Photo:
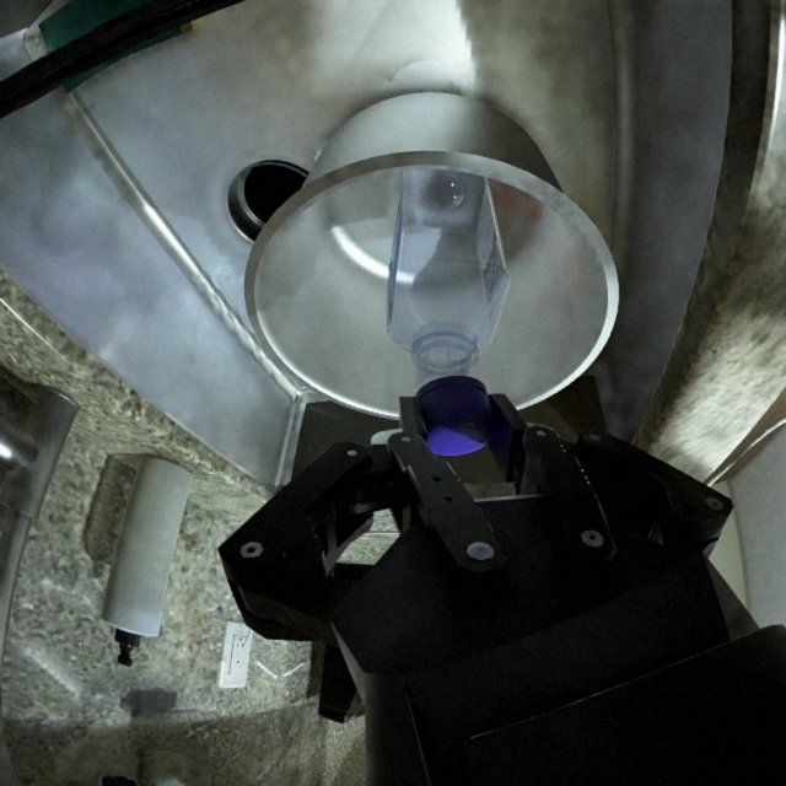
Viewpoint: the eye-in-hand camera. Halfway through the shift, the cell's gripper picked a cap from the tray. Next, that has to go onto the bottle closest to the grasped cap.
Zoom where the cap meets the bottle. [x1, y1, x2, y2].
[380, 340, 510, 470]
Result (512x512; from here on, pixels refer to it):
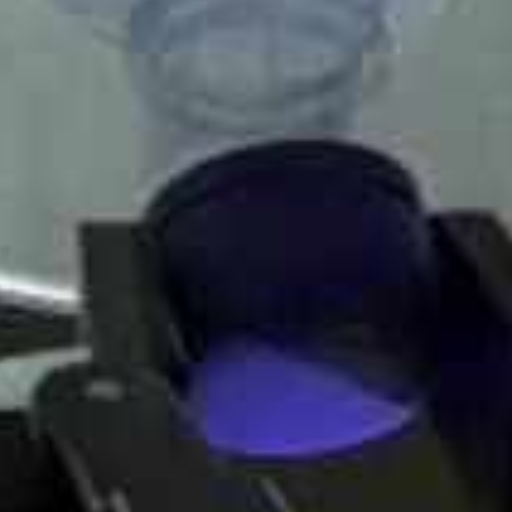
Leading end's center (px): (280, 222)
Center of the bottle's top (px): (257, 203)
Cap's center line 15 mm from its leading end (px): (298, 342)
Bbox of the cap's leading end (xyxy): [138, 139, 420, 295]
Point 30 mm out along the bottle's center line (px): (254, 449)
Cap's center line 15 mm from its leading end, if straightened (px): (280, 342)
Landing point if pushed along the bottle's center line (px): (280, 202)
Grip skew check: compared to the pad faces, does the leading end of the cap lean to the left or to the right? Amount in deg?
0 deg
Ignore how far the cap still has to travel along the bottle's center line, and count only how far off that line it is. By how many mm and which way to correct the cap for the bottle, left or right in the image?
3 mm left
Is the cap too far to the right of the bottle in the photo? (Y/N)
Y
